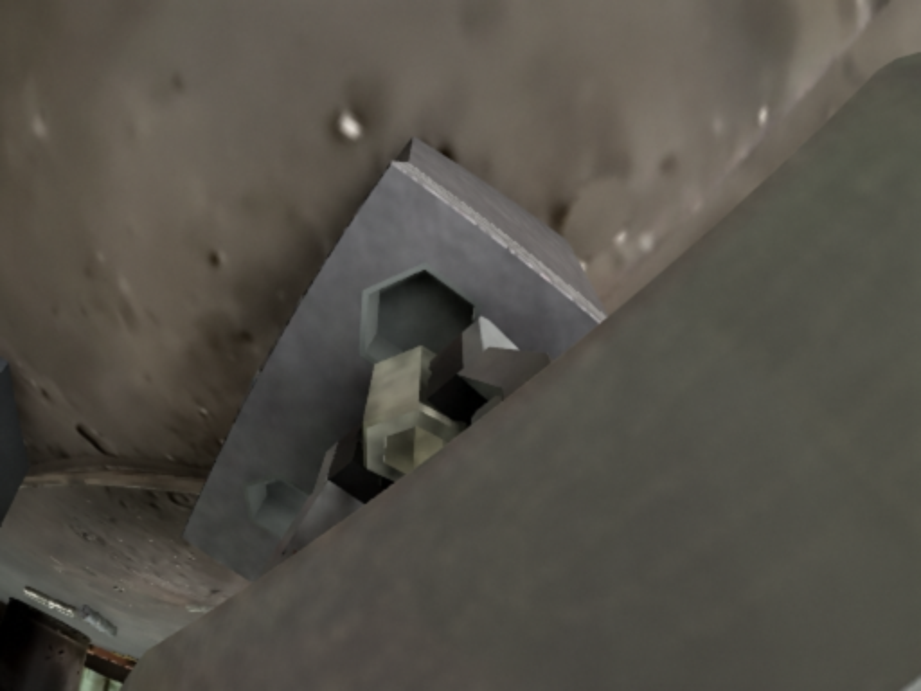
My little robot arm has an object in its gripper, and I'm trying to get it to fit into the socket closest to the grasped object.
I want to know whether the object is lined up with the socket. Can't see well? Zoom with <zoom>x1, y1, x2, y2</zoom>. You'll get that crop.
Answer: <zoom>240, 150, 620, 530</zoom>
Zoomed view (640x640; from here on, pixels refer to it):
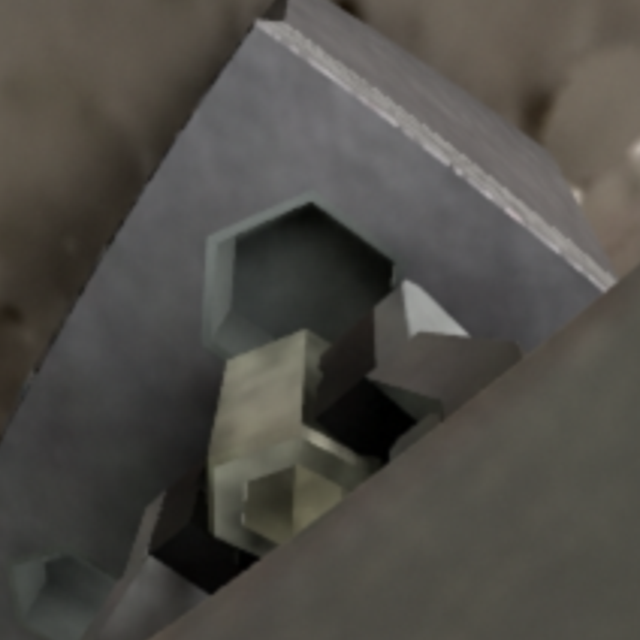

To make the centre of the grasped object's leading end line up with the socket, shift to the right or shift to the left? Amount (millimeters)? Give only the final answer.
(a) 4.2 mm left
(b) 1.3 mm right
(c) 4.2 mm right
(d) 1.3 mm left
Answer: a

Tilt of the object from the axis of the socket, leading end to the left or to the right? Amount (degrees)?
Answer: 8° left

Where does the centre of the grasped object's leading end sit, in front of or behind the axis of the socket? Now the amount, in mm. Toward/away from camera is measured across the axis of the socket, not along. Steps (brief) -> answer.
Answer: Leading end at (299, 402), socket at (300, 302)
Gap along the axis ≈ 2.9 mm
Pushed straight in, it lands at (302, 393)
Its miss has a component of 85.3 px away from the viewer
Scale that way ≈ 6.47 px/mm
Offset = 85.3 / 6.47 = 13.2 mm
So: 13.2 mm behind

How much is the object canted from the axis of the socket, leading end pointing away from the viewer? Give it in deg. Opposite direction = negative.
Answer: -6

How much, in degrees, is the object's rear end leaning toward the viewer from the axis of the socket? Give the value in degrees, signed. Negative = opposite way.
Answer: -6

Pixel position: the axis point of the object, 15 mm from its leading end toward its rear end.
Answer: (296, 471)

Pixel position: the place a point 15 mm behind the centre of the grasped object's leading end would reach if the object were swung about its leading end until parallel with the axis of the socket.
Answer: (284, 457)
